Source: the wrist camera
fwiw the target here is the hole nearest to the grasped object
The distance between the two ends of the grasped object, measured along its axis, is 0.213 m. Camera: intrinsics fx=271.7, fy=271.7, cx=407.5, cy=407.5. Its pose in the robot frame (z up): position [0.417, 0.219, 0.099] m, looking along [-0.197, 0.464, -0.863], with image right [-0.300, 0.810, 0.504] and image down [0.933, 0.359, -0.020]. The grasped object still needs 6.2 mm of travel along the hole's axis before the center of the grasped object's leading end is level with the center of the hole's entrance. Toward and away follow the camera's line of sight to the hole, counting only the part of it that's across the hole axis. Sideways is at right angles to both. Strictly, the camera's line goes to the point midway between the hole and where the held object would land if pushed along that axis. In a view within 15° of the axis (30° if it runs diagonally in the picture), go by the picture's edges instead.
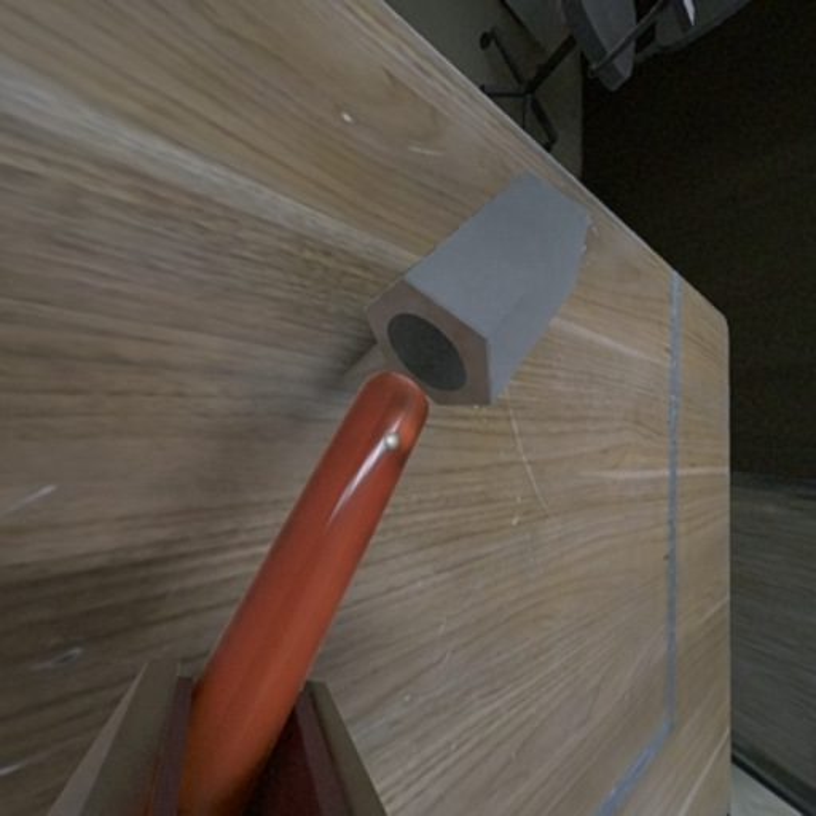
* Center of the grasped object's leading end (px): [405, 381]
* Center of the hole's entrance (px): [424, 356]
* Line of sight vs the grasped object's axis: 63°
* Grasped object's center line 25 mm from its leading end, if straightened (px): [318, 476]
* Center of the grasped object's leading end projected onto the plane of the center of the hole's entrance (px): [422, 362]
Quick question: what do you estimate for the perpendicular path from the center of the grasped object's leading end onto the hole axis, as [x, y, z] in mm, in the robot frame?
[-0.5, -1.1, 2.2]
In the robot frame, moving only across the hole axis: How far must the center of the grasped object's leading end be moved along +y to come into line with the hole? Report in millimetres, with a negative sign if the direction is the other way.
-1.1
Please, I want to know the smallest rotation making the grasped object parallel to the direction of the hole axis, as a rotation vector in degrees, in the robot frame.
[3, 6, -12]
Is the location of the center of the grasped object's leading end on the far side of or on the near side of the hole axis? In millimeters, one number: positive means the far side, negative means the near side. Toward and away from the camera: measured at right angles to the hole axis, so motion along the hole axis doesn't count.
2.4
